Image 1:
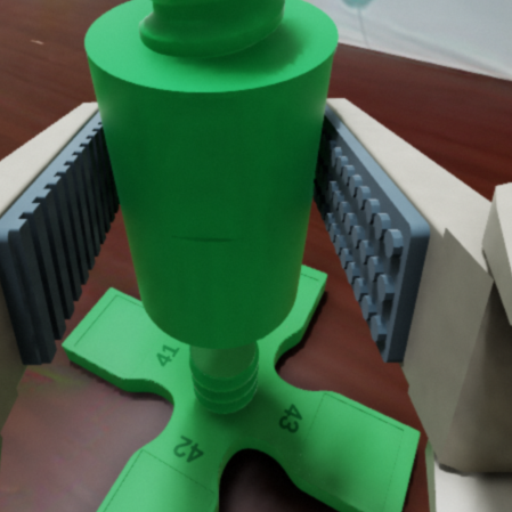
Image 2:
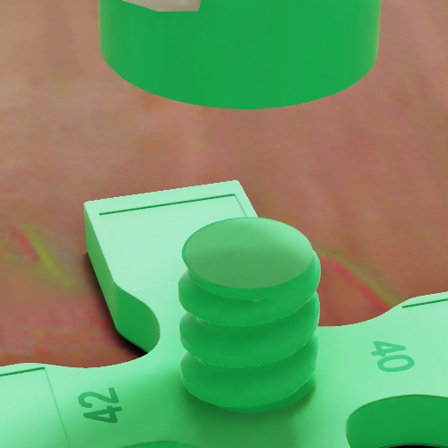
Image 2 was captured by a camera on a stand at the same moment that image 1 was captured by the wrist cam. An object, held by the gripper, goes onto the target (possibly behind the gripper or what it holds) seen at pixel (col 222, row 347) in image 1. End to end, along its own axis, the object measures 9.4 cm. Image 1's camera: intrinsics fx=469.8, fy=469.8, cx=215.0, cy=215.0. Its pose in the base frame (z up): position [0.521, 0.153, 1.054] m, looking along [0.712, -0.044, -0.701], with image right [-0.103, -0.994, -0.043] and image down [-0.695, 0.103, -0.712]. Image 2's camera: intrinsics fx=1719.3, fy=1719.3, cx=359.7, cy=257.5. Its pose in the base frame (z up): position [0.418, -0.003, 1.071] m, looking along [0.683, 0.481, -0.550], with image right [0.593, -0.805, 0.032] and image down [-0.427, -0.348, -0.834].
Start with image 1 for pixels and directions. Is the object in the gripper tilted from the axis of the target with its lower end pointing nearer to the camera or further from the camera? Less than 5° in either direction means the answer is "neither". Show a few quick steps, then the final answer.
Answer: Lower end at (218, 278)
50 mm back along its center line: (213, 116)
If it were straight, that would be at (208, 118)
The difference has a component of 1.3 px further from the camera
At about 2.86 px/mm, that's 1.3 / 2.86 = 0.5 mm
Its upper end leans asin(0.5 / 50) = 1° that way, so its lower end points nearer to the camera
So: neither
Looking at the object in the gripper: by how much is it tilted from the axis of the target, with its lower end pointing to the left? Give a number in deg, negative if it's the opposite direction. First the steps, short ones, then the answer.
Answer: Lower end at (218, 278)
50 mm back along its center line: (213, 116)
If it were straight, that would be at (208, 118)
The difference has a component of 5.3 px to the right
At about 5.18 px/mm, that's 5.3 / 5.18 = 1.0 mm
Its upper end leans asin(1.0 / 50) = 1° that way, so its lower end points to the left
So: 1
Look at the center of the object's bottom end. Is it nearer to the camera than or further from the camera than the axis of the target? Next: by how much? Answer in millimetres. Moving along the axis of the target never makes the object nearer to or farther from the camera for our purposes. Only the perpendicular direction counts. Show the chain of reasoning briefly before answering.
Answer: Image 1: lower end at (218, 278), target at (222, 347)
Image 2: lower end at (239, 41), target at (248, 250)
Let g be the gap along the axis, d the offset away from image 1's camera, and s the offset to the right in image 1
s ≈ 0.2 mm
In image 1 it looks 17.7 mm out along the axis: 0.5 g + 0.87 d = 17.7
In image 2 it looks 31.7 mm out along the axis: 0.84 g + 0.4 d - 0.37 s = 31.7
Solving: g = 38.7 mm, d = -1.9 mm
So: Nearer, 1.9 mm
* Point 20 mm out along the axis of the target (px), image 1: (220, 312)
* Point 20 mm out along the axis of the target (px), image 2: (247, 145)
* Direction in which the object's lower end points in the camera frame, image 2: [-0.05, 0.83, 0.55]
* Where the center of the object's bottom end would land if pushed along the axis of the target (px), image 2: (241, 256)
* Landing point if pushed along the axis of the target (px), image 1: (223, 352)
